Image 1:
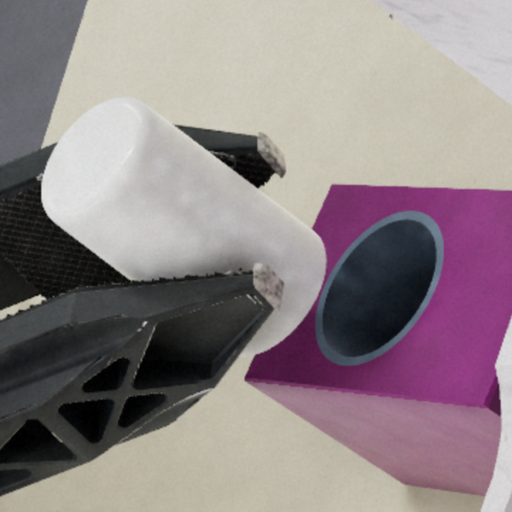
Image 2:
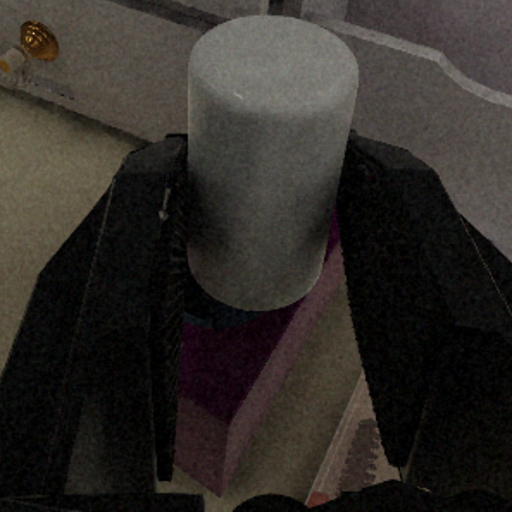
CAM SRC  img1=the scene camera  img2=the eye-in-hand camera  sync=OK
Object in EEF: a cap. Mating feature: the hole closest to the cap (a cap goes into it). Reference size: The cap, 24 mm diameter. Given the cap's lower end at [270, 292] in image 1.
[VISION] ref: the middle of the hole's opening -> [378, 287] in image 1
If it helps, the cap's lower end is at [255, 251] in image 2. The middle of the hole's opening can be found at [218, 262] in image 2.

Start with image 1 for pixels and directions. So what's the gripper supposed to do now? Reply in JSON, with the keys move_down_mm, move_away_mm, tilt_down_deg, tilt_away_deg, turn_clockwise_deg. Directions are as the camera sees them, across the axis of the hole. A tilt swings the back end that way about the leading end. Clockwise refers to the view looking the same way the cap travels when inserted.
{"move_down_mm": -10.4, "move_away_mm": -0.7, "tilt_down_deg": 3, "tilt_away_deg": 2, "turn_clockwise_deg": 0}
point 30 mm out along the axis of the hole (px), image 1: [249, 198]
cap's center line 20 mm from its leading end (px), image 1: [187, 229]
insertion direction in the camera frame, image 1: [0.70, 0.49, 0.52]
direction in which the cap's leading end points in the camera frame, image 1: [0.66, 0.52, 0.55]
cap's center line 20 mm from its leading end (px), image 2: [263, 172]
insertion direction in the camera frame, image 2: [-0.07, 0.75, 0.66]
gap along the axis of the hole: 16.4 mm
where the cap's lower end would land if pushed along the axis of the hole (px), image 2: [249, 300]
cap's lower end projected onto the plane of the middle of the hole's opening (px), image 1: [340, 339]

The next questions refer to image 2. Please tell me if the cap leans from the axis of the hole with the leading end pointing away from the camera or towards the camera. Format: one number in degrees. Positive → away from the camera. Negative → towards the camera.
-3

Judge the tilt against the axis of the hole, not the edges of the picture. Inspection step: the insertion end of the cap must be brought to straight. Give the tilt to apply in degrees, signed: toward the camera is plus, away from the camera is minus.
-3°
